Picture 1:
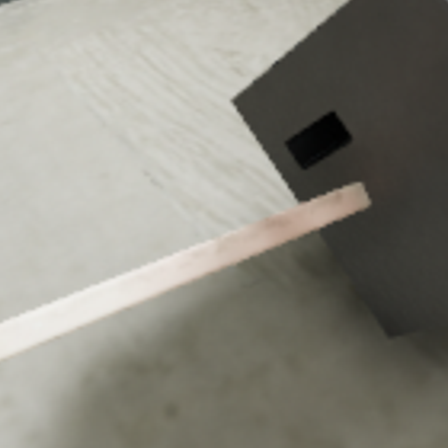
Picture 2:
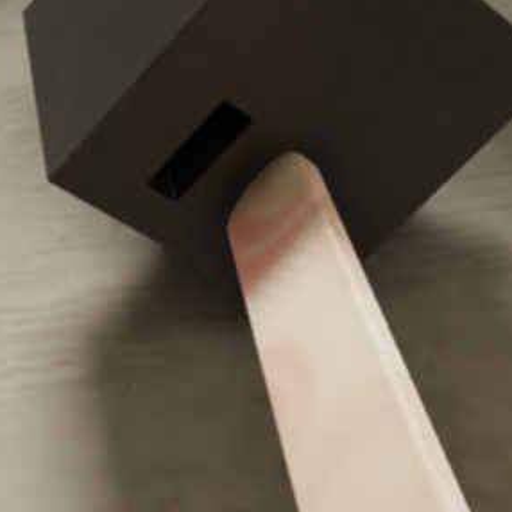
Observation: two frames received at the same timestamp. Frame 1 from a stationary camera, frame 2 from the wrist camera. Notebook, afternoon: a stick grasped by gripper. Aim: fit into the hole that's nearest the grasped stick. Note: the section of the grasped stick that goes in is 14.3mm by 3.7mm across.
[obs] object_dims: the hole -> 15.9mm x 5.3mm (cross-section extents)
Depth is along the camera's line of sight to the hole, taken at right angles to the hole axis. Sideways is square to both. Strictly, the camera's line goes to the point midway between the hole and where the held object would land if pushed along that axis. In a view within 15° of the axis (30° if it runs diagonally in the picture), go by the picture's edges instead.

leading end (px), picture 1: [354, 198]
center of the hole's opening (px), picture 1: [317, 141]
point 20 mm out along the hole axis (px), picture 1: [218, 210]
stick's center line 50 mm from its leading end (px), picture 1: [43, 326]
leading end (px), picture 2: [266, 183]
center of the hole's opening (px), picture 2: [199, 152]
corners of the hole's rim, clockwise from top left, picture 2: [223, 99], [254, 119], [176, 202], [145, 184]
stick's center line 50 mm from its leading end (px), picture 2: [332, 381]
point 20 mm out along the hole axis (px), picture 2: [228, 247]
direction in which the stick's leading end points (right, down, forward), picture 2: [-0.13, -0.44, 0.89]
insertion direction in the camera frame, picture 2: [-0.21, -0.62, 0.76]
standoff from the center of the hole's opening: 2 mm
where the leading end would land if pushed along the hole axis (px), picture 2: [263, 175]
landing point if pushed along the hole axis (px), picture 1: [361, 192]

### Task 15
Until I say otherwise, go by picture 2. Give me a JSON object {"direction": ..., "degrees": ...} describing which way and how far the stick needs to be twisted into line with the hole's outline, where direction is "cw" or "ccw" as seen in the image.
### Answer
{"direction": "ccw", "degrees": 2}

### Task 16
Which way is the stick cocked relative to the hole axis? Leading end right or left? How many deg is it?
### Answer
right, 1°

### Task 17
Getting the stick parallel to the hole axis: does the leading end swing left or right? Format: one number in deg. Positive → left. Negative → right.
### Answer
1

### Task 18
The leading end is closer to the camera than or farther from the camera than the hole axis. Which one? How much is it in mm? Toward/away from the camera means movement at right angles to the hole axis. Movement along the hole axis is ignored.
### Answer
farther, 7 mm

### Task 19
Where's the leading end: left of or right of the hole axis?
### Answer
right

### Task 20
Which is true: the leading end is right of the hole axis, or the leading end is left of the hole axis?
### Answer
right

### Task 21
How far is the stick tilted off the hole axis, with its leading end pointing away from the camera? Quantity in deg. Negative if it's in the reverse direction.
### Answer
14

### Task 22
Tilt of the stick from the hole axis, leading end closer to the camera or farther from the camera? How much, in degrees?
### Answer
farther, 14°
